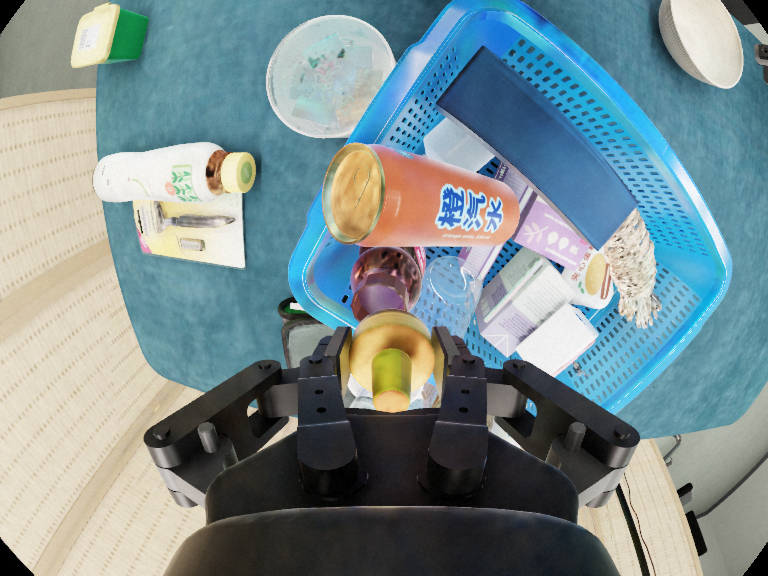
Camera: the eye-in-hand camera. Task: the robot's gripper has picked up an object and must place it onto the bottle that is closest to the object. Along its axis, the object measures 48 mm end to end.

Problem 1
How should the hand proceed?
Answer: Swing the object's tail end 4° left and 8° to the far side, pivoting on its leading end. Move the object 11.5 mm left and 3.0 mm to the far side. Then push it straight on.

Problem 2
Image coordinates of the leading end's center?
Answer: x=391, y=343

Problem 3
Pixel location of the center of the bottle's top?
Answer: x=378, y=308

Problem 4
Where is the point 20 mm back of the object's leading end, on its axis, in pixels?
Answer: x=391, y=364

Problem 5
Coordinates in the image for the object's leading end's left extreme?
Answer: x=352, y=336

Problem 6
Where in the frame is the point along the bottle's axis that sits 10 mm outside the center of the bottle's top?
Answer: x=376, y=316

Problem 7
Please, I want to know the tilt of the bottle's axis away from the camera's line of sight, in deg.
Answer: 32

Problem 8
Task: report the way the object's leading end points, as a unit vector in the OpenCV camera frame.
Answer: [0.02, -0.34, 0.94]

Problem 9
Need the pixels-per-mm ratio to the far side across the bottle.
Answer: 1.4

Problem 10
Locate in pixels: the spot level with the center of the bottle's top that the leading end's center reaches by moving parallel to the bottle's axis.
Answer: x=397, y=308

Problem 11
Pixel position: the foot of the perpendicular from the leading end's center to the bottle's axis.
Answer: x=368, y=343
